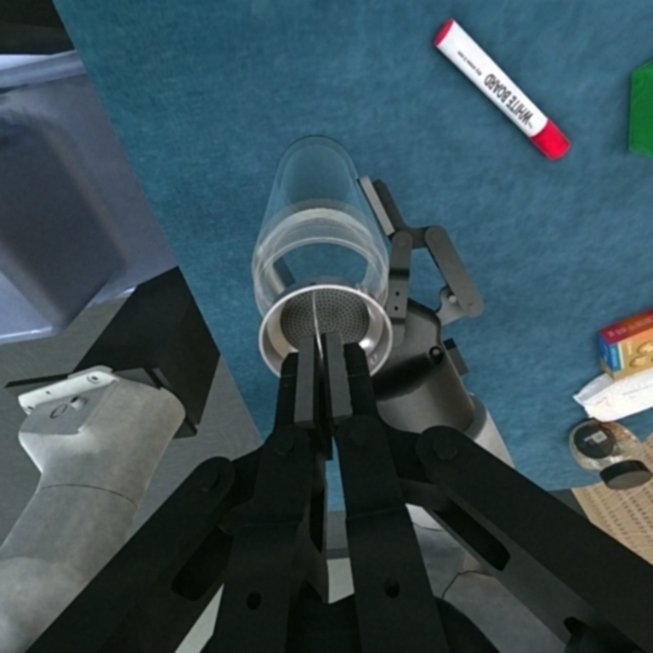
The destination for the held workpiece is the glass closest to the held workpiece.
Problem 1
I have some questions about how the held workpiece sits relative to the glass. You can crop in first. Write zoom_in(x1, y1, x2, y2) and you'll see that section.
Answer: zoom_in(190, 140, 440, 390)
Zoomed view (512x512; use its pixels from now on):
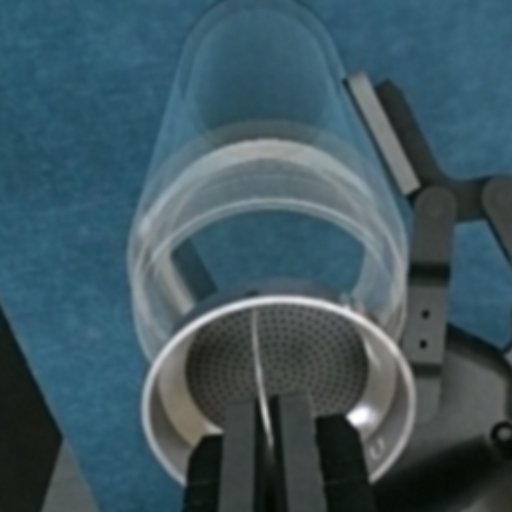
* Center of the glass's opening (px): (270, 323)
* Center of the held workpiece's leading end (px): (277, 373)
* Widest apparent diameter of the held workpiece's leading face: 206 px
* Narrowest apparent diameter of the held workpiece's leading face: 170 px
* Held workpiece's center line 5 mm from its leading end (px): (278, 388)
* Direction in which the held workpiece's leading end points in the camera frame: [-0.04, -0.58, 0.82]
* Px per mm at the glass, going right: 4.4
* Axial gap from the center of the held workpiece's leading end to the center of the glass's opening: 19 mm
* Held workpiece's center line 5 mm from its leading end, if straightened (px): (278, 389)
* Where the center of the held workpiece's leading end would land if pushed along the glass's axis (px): (274, 321)

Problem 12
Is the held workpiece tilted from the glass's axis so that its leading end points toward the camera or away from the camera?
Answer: Away

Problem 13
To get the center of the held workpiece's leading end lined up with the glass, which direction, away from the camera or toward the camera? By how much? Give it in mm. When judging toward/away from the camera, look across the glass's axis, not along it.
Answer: 1 mm away

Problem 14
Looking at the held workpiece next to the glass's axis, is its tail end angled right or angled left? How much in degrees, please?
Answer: 0.0 deg
